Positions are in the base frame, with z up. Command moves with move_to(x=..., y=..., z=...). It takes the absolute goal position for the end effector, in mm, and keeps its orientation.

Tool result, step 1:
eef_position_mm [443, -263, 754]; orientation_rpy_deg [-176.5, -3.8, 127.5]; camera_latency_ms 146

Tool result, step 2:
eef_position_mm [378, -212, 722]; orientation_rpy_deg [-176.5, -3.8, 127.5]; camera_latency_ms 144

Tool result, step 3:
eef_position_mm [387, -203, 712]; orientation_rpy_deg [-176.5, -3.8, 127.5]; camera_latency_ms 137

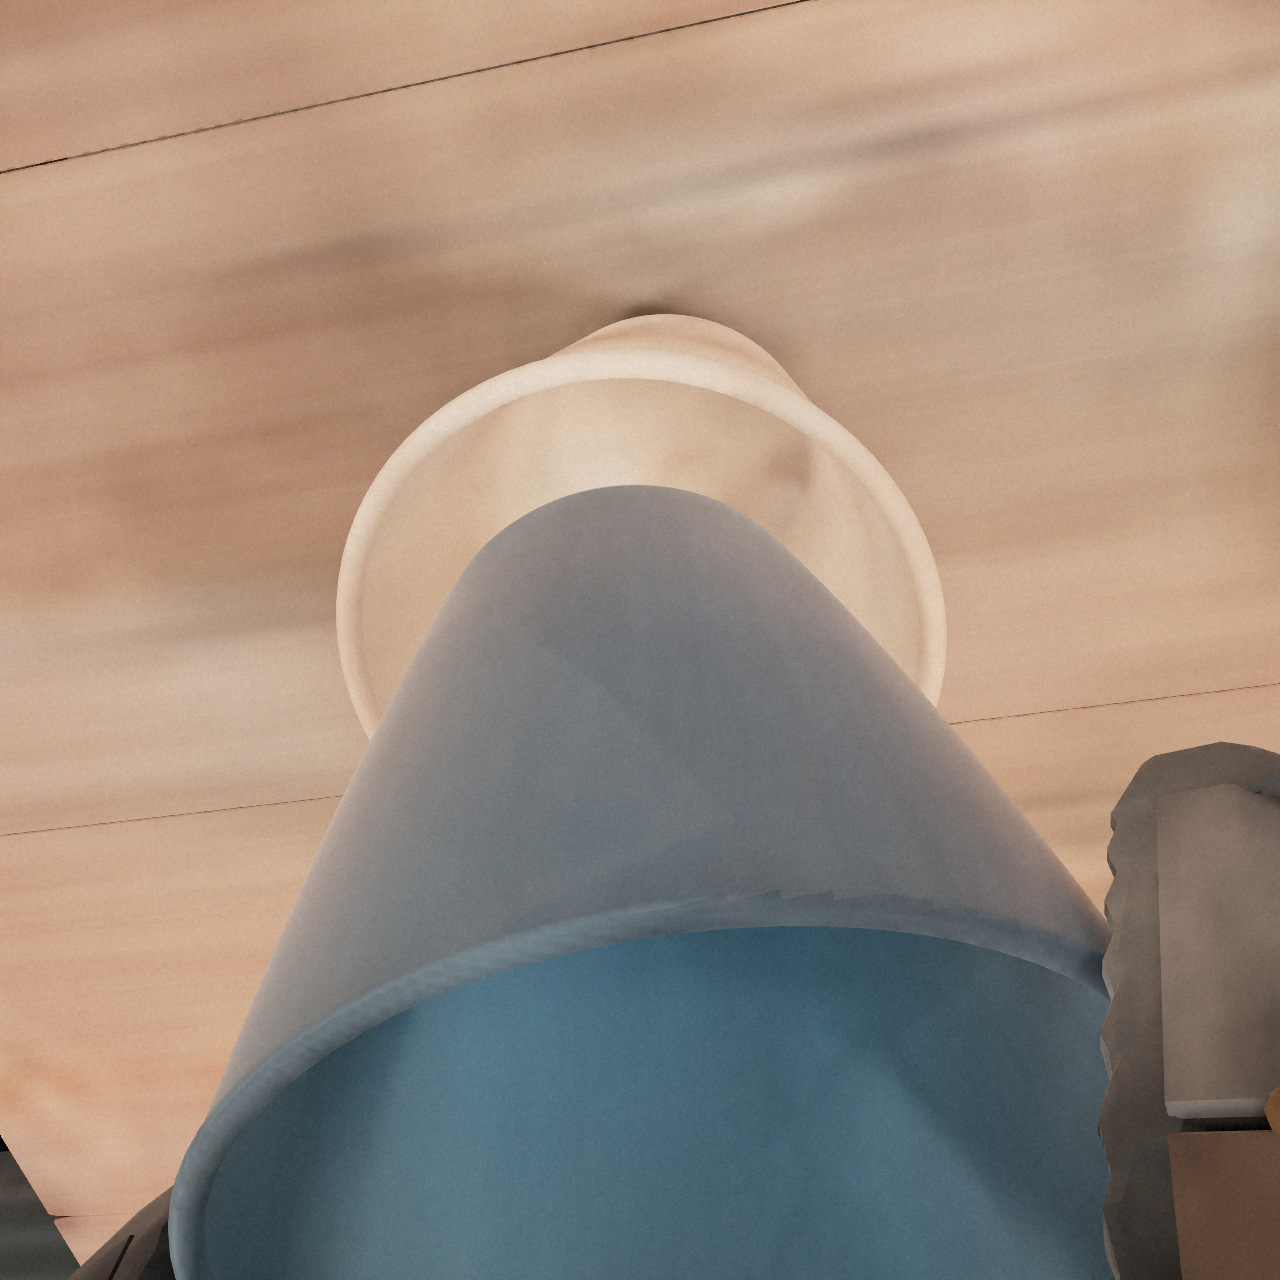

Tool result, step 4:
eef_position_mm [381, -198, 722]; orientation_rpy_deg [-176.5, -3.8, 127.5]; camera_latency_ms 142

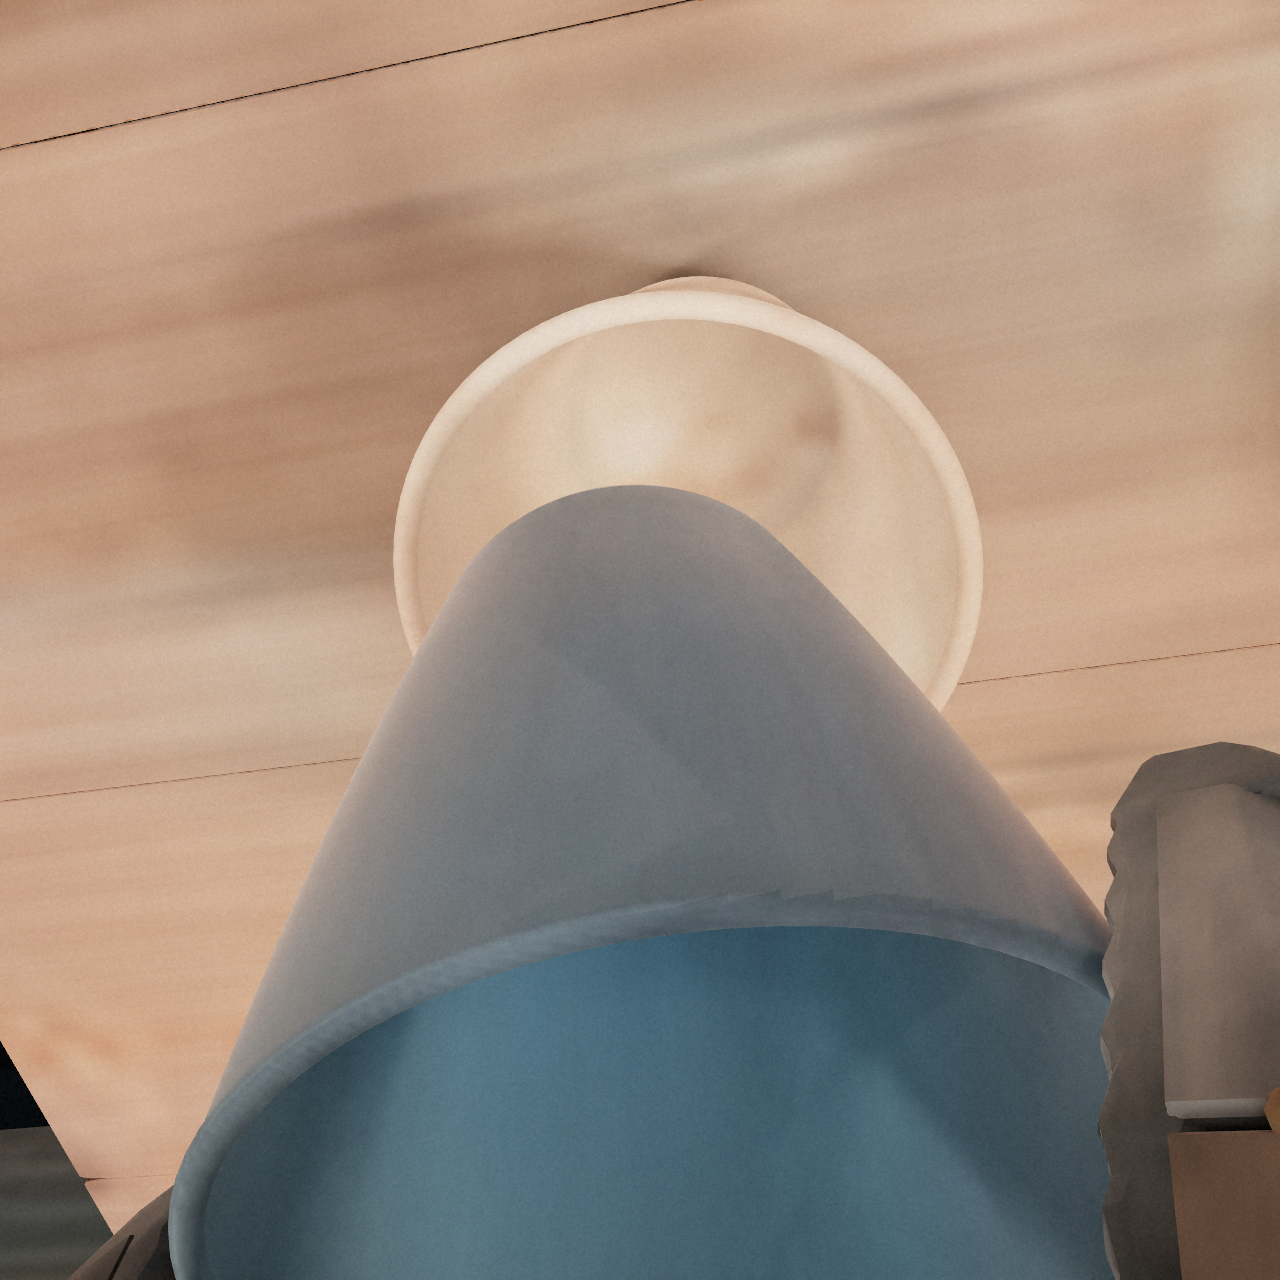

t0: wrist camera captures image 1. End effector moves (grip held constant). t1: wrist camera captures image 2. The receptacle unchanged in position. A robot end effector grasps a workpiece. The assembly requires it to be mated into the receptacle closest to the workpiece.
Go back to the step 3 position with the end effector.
move_to(x=387, y=-203, z=712)

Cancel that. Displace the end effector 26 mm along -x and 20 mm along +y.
move_to(x=355, y=-178, z=722)
